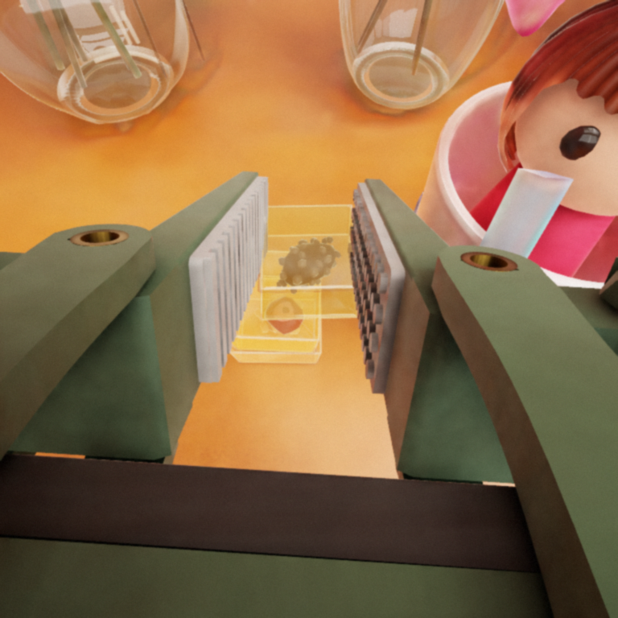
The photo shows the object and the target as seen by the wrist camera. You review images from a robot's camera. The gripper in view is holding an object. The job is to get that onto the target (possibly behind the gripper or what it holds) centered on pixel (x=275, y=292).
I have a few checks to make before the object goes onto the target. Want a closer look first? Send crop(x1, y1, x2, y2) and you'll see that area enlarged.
crop(180, 130, 460, 410)
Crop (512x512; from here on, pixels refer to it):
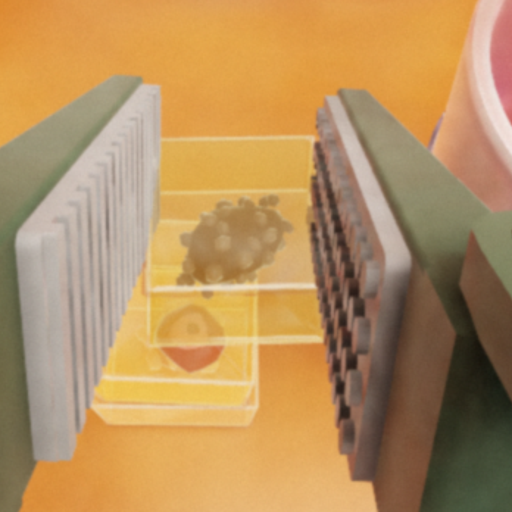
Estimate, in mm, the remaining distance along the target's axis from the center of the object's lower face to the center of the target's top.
5 mm
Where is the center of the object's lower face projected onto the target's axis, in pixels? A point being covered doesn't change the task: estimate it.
(171, 284)
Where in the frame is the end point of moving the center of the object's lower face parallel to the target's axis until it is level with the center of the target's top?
(233, 277)
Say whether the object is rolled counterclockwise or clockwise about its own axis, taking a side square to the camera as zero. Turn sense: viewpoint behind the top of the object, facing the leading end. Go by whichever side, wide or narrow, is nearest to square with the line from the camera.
counterclockwise
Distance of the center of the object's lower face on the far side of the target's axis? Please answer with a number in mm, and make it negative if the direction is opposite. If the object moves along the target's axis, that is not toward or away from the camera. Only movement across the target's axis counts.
3
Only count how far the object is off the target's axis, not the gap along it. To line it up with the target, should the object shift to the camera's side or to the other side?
the camera's side
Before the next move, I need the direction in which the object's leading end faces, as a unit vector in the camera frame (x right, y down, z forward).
[-0.02, 0.48, 0.88]
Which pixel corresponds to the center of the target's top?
(173, 296)
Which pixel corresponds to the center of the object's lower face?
(233, 264)
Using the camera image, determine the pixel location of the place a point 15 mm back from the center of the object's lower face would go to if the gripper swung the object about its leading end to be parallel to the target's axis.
(235, 216)
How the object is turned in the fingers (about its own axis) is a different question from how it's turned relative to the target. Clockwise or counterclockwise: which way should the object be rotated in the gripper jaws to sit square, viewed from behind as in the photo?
Clockwise
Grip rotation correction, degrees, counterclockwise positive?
-6°
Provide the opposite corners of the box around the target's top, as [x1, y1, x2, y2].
[77, 215, 260, 386]
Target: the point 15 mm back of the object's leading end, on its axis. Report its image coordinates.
(235, 210)
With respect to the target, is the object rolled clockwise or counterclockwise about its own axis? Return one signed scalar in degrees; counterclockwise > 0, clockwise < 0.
4
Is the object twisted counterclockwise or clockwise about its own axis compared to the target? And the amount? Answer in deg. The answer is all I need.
counterclockwise, 4°
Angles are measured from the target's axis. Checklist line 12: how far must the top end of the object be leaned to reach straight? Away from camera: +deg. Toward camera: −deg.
-4°
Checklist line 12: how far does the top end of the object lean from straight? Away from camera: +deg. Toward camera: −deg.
4°
